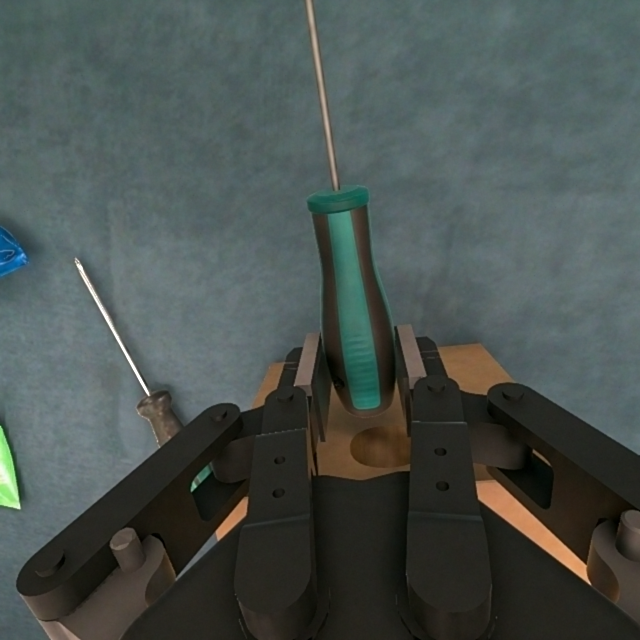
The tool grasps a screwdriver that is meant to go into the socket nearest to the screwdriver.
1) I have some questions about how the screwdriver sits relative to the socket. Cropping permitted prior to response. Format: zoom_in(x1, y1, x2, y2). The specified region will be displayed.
zoom_in(160, 180, 550, 570)
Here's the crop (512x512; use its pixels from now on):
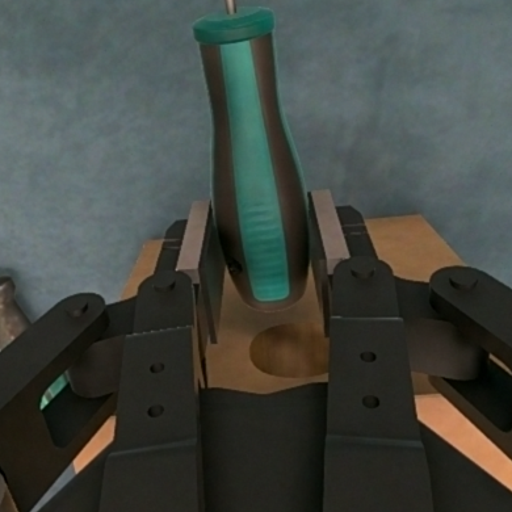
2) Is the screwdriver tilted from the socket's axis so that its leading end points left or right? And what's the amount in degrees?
Right, 2 degrees
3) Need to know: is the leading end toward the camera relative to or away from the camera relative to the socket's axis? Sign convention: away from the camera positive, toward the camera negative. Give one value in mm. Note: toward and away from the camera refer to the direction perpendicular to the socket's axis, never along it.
-0.7
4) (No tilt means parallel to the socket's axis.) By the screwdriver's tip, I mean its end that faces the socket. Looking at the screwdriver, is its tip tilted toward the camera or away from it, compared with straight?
away
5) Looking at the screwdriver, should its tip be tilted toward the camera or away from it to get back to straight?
toward
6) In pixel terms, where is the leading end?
[273, 296]
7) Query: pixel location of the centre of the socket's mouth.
[297, 348]
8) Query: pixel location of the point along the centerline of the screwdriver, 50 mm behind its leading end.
[250, 139]
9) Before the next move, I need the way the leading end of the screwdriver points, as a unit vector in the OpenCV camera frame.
[0.17, 0.88, 0.45]
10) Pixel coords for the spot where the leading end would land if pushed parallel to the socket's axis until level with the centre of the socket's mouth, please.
[279, 350]
